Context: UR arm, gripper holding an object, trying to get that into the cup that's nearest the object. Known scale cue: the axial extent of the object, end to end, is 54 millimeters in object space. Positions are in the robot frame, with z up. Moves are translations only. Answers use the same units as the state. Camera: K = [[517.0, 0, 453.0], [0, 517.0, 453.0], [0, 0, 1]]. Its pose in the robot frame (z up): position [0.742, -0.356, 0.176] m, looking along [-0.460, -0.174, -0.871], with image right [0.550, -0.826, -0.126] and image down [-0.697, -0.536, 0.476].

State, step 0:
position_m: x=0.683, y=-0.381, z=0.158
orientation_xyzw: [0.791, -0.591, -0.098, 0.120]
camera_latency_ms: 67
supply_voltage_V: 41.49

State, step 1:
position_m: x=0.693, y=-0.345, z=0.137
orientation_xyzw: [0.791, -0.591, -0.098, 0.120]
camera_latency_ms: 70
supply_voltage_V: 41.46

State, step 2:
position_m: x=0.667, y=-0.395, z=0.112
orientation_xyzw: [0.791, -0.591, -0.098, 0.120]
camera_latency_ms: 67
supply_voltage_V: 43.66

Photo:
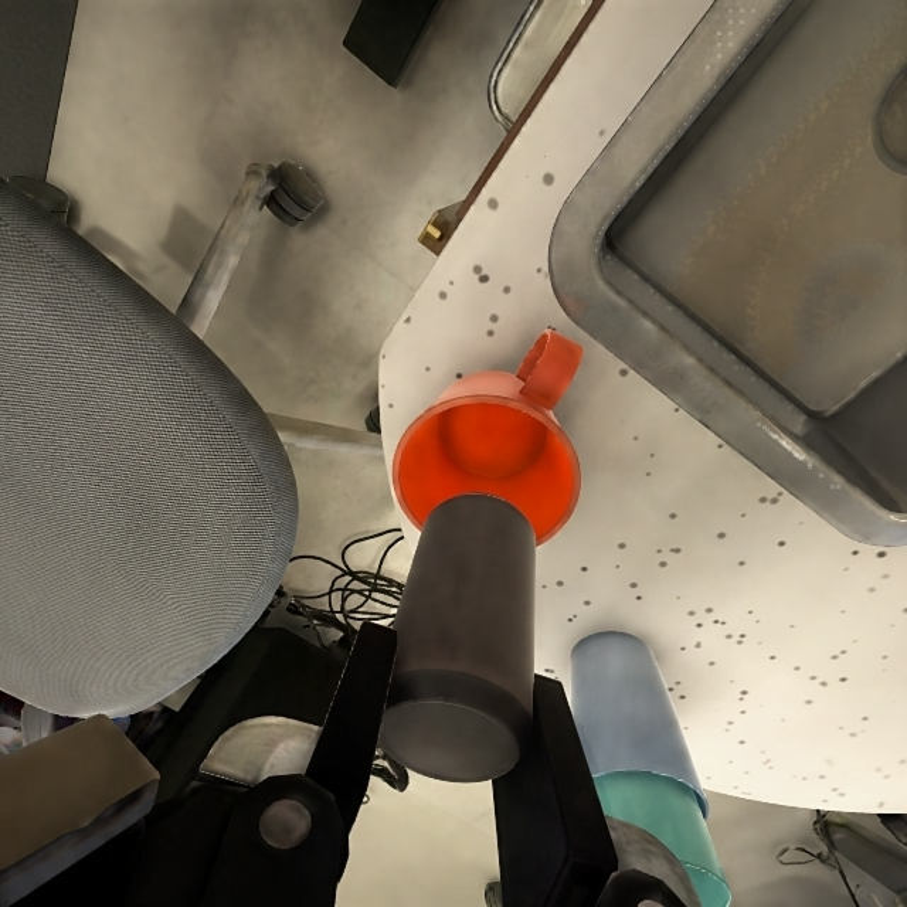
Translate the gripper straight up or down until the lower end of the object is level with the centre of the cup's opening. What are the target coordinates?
x=0.667, y=-0.395, z=0.081
